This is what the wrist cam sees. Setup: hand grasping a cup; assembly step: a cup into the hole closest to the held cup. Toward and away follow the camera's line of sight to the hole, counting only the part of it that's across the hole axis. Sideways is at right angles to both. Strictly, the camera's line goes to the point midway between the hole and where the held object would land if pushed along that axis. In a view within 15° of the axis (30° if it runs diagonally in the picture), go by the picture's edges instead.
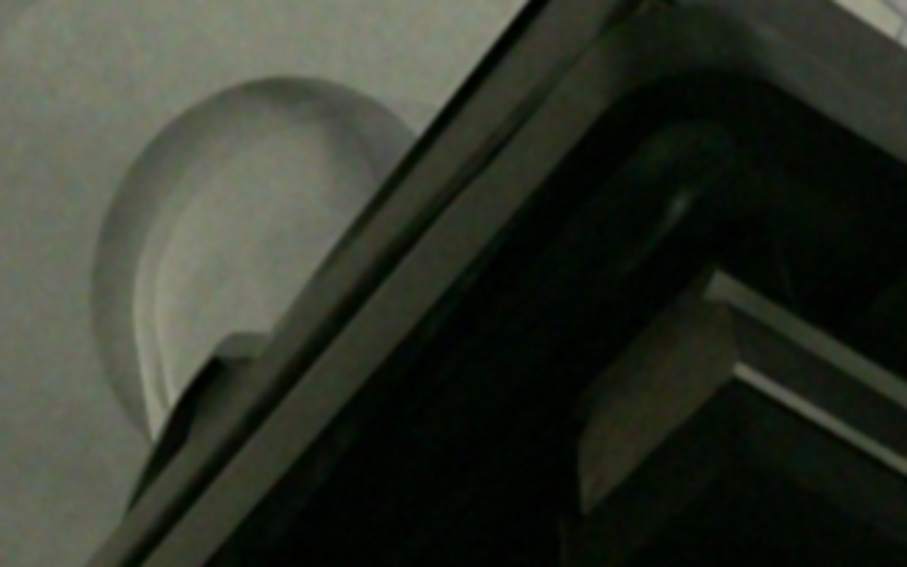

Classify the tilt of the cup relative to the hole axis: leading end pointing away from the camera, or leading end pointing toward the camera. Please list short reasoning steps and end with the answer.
Leading end at (355, 304)
10 mm back along its center line: (362, 334)
If it were straight, that would be at (388, 315)
The difference has a component of 15.1 px toward the camera
At about 6.2 px/mm, that's 15.1 / 6.2 = 2.4 mm
Its rear end leans asin(2.4 / 10) = 14° that way, so its leading end points away from the camera
Answer: away
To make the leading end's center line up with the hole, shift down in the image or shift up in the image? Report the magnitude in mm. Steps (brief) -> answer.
Leading end at (355, 304), hole at (286, 279)
Gap along the axis ≈ 24.5 mm
Pushed straight in, it lands at (284, 279)
Its miss has a component of 0.9 px down in the image
Scale that way ≈ 6.4 px/mm
Offset = 0.9 / 6.4 = 0.1 mm
Answer: up, 0.1 mm
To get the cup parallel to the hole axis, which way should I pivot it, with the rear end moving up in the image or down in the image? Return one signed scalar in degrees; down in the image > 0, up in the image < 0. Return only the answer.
-22
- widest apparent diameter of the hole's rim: 415 px
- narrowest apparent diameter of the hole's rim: 364 px
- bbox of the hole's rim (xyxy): [89, 75, 461, 485]
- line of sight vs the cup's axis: 26 degrees
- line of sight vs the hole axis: 27 degrees
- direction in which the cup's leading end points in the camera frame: [-0.12, -0.25, 0.96]
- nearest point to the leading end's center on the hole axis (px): (358, 304)
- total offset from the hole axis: 0.4 mm
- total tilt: 26 degrees
